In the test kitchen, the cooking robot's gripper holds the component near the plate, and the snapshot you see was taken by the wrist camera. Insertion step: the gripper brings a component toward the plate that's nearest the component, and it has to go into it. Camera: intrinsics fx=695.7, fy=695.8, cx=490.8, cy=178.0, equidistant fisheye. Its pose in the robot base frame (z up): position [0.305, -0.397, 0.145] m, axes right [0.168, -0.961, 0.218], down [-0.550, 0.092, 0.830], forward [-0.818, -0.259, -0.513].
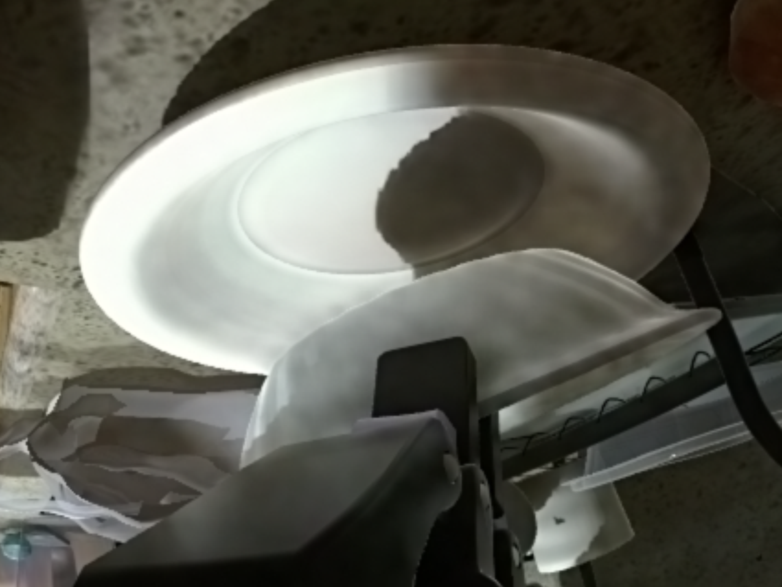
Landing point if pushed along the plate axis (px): (414, 277)
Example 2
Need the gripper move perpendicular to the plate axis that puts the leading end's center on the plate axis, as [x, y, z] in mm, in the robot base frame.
[-3.8, 2.4, 0.0]
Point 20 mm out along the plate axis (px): (416, 334)
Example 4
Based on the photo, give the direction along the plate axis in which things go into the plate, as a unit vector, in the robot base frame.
[0.00, 0.00, -1.00]
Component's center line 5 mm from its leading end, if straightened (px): (425, 332)
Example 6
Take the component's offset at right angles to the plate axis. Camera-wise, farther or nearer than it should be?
Nearer
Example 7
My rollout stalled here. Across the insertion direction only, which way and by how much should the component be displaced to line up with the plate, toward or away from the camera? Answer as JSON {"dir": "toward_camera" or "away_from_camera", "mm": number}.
{"dir": "away_from_camera", "mm": 3}
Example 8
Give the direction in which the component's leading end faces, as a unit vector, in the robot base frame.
[0.10, 0.21, -0.97]
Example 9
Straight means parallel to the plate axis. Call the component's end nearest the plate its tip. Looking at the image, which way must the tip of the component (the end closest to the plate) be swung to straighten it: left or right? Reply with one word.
right
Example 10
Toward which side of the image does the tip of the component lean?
Left
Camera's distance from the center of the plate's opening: 25.2 cm
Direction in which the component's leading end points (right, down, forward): [-0.39, -0.85, 0.36]
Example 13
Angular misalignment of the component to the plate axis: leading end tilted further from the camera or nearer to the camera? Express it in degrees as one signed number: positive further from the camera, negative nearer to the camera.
-8
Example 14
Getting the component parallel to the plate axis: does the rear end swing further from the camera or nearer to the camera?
Nearer
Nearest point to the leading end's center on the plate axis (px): (414, 323)
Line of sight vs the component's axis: 77°
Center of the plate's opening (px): (407, 282)
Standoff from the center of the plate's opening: 16 mm
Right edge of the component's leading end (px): (562, 262)
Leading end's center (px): (422, 318)
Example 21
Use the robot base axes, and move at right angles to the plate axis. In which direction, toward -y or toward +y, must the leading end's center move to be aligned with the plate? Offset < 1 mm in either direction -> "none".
+y
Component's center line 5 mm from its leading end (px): (427, 332)
